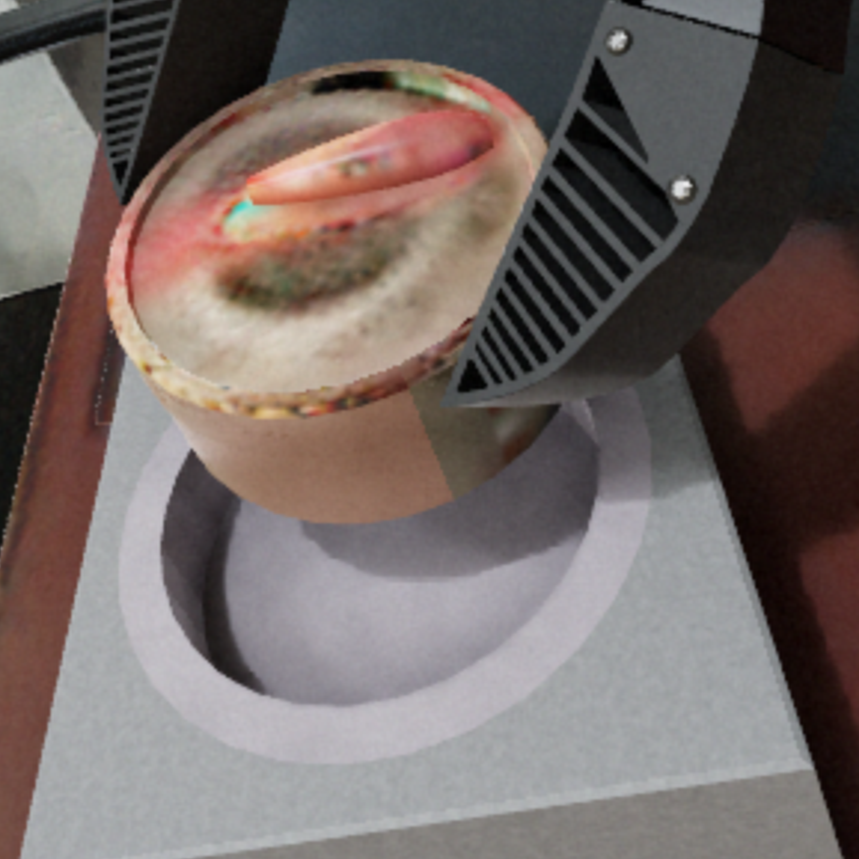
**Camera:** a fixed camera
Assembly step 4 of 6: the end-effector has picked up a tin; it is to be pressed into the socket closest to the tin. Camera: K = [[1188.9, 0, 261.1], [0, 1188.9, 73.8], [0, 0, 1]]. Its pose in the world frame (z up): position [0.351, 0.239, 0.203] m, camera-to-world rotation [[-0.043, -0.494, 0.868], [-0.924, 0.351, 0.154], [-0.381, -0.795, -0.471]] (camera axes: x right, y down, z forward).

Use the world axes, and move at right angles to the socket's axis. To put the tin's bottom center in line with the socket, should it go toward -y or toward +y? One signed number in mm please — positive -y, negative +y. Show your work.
Move to the right ≈ -12.4 mm, along [0.22, -0.97, 0.00]
Move away from the viewer ≈ -22.0 mm, along [0.97, 0.22, 0.00]
y: -12.4 × -0.97 + -22.0 × 0.22 = 7.2 mm
Answer: -7.2
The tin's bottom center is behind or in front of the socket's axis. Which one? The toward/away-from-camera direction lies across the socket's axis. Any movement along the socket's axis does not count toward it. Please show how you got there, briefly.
Bottom at (372, 331), socket at (368, 479)
Gap along the axis ≈ 9.4 mm
Pushed straight in, it lands at (389, 366)
Its miss has a component of 90.9 px away from the viewer
Scale that way ≈ 4.13 px/mm
Offset = 90.9 / 4.13 = 22.0 mm
Answer: behind
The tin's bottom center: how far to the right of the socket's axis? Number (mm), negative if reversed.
12.4
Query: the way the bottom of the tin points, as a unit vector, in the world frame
[0.13, 0.06, -0.99]
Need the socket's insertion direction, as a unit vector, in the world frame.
[0.00, 0.00, -1.00]
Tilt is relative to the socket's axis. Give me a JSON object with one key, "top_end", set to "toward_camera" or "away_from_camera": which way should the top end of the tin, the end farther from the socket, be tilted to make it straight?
{"top_end": "away_from_camera"}
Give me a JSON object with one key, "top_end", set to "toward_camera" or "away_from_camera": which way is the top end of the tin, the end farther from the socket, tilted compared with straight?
{"top_end": "toward_camera"}
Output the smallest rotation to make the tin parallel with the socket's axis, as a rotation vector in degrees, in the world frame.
[-4, 7, 0]
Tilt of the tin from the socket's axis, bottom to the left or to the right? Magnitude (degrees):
left, 2 deg
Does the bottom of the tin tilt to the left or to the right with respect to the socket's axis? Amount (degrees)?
left, 2 deg
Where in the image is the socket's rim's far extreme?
(304, 342)
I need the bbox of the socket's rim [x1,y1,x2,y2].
[160, 311, 599, 706]
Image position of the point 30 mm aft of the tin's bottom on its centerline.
(326, 222)
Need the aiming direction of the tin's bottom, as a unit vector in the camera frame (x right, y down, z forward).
[0.31, 0.74, 0.59]
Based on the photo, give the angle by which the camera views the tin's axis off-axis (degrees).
41 deg
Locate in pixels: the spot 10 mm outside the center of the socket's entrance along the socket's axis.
(348, 441)
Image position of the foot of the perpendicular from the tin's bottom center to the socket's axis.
(349, 444)
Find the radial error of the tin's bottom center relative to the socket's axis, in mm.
25.3 mm
